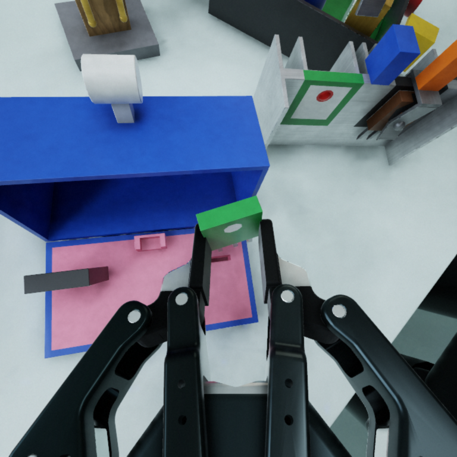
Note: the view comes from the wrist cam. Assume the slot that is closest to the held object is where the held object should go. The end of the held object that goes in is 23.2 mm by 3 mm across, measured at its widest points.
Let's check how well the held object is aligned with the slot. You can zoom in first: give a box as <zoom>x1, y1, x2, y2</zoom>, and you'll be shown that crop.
<zoom>180, 190, 320, 330</zoom>
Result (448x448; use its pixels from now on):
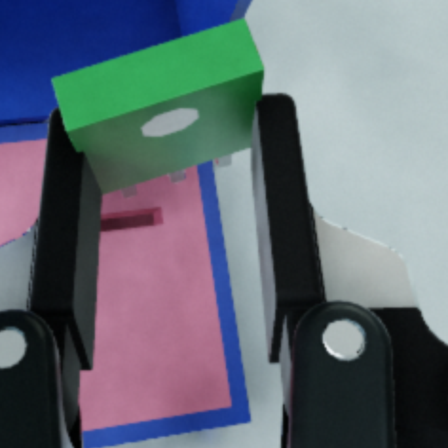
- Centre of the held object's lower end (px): (177,180)
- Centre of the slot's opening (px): (109,222)
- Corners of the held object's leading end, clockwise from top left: (126,191), (225,160), (228,168), (128,200)
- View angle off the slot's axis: 8°
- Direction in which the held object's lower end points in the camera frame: [0.08, 0.35, 0.93]
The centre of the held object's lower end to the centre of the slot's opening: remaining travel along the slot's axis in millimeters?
Unclear when looking along the axis: about 16 to 35 mm. A look from the side would help.
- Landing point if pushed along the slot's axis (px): (162,192)
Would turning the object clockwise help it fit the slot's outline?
Yes.
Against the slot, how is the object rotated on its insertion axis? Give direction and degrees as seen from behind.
Anticlockwise 9°
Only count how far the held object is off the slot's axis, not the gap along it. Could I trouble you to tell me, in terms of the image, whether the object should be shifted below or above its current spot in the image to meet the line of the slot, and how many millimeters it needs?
Below, 6.9 mm
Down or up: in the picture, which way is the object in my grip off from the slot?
up
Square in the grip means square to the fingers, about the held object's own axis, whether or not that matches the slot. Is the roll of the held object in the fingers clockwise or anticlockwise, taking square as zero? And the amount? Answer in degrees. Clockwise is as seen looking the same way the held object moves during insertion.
16° anticlockwise
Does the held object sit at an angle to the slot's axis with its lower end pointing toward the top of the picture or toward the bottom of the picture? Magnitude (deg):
8° down
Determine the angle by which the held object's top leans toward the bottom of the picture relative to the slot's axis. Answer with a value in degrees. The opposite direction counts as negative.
-8
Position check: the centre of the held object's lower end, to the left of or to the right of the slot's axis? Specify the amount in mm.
12.3 mm right
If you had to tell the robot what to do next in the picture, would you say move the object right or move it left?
I'd say move it left.
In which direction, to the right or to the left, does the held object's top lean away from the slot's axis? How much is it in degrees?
13° left
